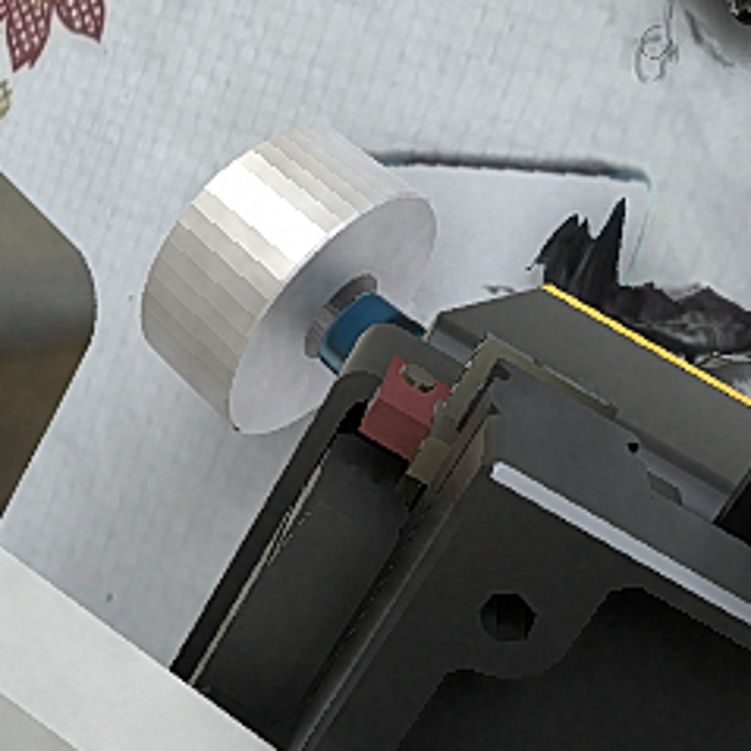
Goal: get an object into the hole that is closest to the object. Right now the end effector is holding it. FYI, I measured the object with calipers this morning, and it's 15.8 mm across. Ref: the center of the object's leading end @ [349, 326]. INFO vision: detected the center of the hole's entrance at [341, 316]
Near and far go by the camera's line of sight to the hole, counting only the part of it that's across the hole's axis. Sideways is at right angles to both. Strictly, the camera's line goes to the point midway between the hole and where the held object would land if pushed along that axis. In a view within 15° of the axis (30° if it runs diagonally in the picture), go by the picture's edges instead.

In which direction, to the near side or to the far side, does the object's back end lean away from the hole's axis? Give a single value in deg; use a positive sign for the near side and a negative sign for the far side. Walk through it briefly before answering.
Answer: If it were straight, the object would be seen about 69° from end-on
It's seen about 68° from end-on
Its back end leans 69 - 68 = 1° to the near side, so its leading end points to the far side
So: 1
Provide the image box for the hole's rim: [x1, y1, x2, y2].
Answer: [304, 274, 376, 358]
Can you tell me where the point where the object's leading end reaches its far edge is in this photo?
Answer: [361, 336]
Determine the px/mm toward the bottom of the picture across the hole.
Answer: 6.1
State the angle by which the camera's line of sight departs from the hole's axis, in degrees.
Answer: 68°
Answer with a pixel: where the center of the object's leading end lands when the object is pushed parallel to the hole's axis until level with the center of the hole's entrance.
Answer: [345, 323]
